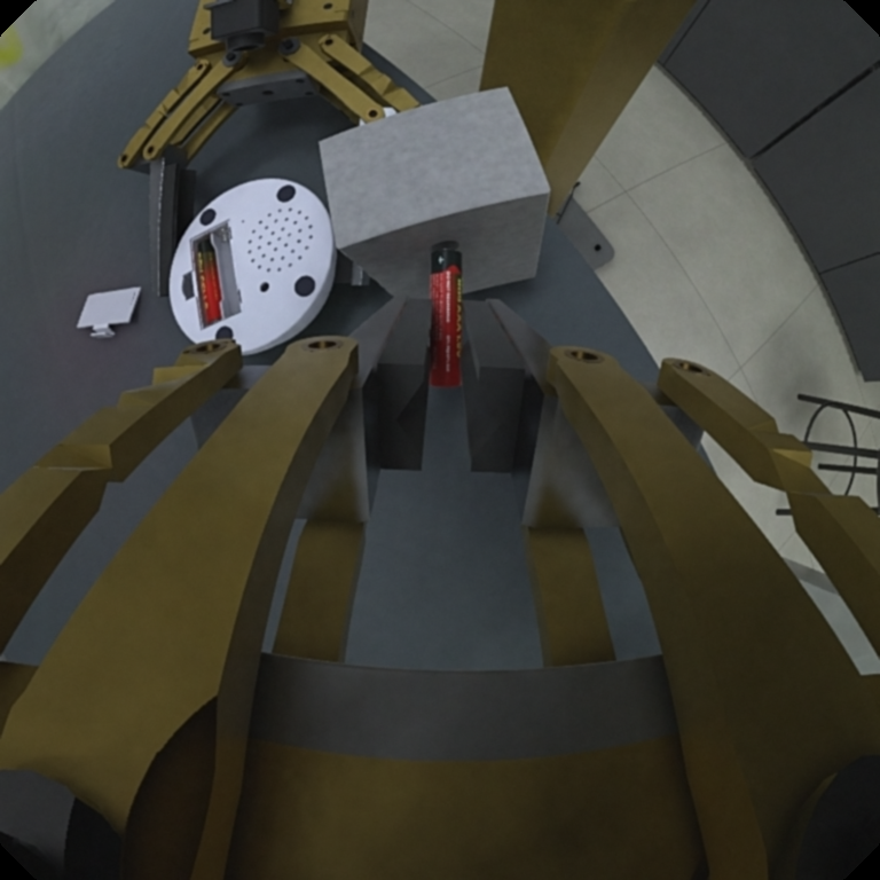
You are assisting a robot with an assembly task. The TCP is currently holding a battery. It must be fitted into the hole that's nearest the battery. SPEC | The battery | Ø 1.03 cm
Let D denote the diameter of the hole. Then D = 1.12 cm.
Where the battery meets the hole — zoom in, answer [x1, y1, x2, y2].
[350, 210, 550, 410]
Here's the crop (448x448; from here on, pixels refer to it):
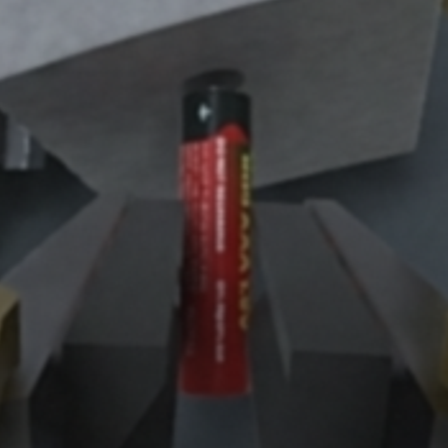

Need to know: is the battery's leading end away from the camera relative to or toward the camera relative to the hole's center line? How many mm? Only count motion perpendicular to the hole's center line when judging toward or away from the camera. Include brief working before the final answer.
Leading end at (216, 89), hole at (210, 85)
Gap along the axis ≈ 4.3 mm
Pushed straight in, it lands at (209, 63)
Its miss has a component of 21.2 px toward the camera
Scale that way ≈ 2.62 px/mm
Offset = 21.2 / 2.62 = 8.1 mm
So: Toward, 8.1 mm

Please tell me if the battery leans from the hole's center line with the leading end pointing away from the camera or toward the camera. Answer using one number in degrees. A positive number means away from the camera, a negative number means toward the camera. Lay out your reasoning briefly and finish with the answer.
If it were straight, the battery would be seen about 67° from end-on
It's seen about 77° from end-on
Its rear end leans 77 - 67 = 10° away from the camera, so its leading end points toward the camera
So: -10
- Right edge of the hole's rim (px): (246, 76)
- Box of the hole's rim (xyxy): [174, 68, 246, 100]
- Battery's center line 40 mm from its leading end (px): (214, 363)
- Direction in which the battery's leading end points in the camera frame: [0.01, -0.97, -0.23]
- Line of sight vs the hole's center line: 67 degrees
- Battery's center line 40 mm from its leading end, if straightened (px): (282, 355)
